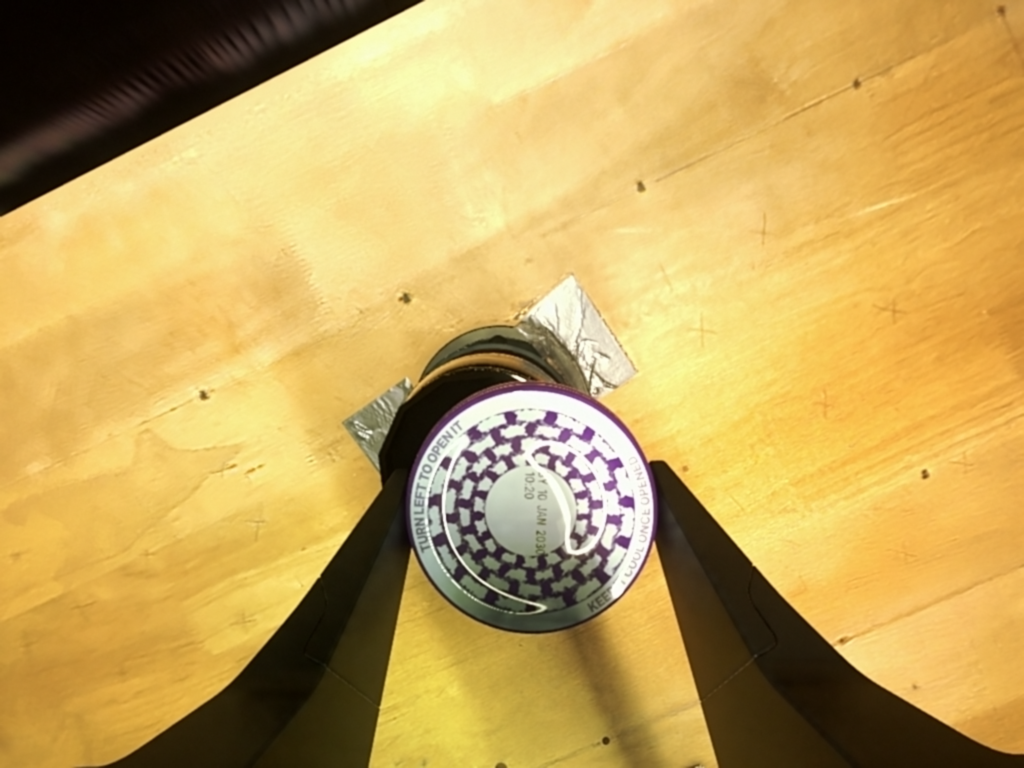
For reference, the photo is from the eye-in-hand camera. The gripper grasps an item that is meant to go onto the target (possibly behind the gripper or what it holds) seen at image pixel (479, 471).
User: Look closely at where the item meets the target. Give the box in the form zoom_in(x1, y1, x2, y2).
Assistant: zoom_in(310, 240, 810, 740)
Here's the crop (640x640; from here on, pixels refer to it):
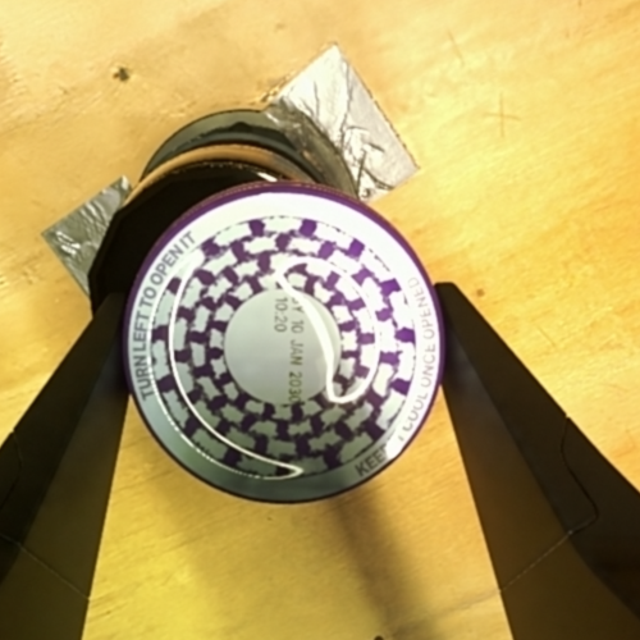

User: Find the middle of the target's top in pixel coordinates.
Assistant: [216, 296]

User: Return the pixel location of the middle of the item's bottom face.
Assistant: [281, 336]

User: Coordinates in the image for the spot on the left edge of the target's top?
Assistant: [86, 280]

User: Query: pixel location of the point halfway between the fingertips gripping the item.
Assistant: [271, 300]

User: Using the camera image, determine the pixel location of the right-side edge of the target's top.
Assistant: [347, 313]

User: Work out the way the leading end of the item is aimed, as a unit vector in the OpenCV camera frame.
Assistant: [0.03, -0.03, 1.00]

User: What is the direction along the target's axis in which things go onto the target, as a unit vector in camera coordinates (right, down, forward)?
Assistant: [0.02, -0.06, 1.00]

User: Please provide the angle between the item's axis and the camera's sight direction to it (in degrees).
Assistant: 18 deg

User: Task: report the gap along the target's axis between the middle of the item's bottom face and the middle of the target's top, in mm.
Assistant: 8.4 mm

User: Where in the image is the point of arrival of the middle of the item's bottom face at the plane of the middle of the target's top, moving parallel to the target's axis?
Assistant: [281, 324]

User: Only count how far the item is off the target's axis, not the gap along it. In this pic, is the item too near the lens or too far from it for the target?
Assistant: Too far

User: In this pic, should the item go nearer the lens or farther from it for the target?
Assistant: Nearer
